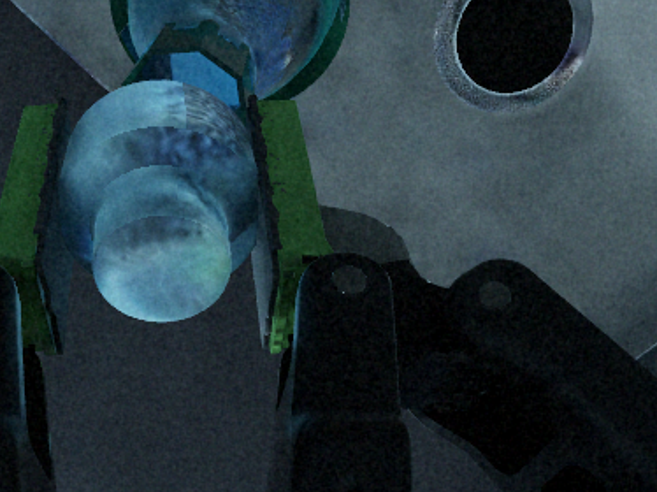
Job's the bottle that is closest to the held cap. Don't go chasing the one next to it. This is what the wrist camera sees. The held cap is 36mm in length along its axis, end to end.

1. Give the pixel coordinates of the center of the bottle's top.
[184, 104]
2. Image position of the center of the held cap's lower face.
[159, 164]
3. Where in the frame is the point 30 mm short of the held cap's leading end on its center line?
[161, 252]
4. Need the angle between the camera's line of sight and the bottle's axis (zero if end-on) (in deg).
29°
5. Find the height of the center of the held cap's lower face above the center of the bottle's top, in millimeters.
24.5 mm
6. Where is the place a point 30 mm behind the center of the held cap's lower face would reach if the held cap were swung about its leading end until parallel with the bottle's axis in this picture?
[112, 268]
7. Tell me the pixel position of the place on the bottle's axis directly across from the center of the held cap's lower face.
[158, 162]
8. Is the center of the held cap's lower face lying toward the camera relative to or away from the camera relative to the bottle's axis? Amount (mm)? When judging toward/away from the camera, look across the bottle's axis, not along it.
Away, 0.4 mm
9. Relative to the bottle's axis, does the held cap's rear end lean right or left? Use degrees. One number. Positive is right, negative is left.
10
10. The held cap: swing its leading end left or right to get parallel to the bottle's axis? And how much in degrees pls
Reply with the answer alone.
Right, 10°
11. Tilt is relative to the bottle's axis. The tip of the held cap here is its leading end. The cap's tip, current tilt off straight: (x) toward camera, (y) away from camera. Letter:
y
